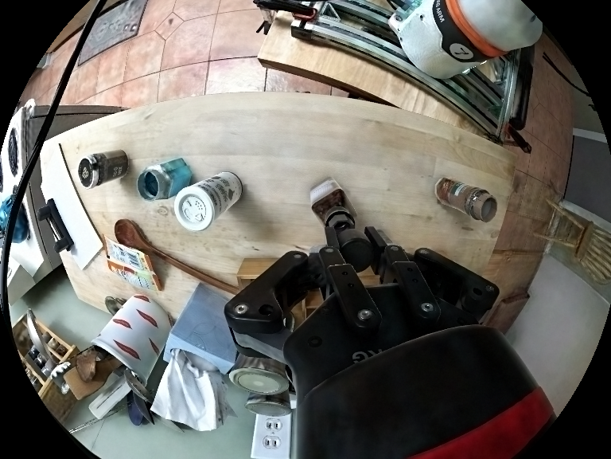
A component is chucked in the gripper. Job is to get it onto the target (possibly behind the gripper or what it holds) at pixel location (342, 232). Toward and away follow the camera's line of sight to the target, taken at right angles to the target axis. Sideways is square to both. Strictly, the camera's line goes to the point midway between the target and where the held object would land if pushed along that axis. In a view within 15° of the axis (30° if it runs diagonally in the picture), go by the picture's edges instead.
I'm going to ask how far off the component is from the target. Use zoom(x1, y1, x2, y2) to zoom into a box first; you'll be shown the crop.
zoom(290, 190, 390, 290)
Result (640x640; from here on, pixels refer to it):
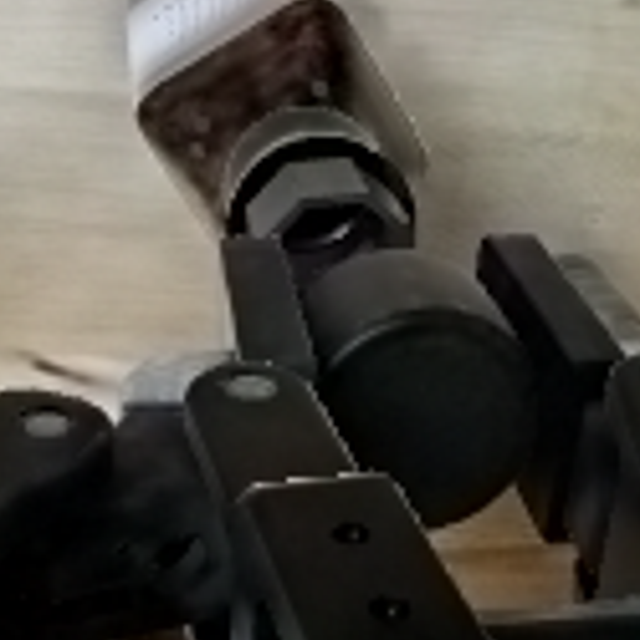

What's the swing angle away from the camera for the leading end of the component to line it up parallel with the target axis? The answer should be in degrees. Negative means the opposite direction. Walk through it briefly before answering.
If it were straight, the component would be seen about 29° from end-on
It's seen about 29° from end-on
Its back end leans 29 - 29 = 0°
Final answer: 0

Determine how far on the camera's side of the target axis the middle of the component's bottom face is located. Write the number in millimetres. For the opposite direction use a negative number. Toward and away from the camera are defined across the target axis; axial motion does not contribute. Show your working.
Leading end at [390, 354], target at [338, 270]
Gap along the axis ≈ 19.7 mm
Pushed straight on, it lands at [360, 286]
Its miss has a component of 24.3 px away from the camera
Scale that way ≈ 6.98 px/mm
Offset = 24.3 / 6.98 = 3.5 mm
Final answer: -3.5
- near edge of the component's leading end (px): [349, 258]
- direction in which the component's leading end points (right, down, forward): [0.00, -0.37, 0.93]
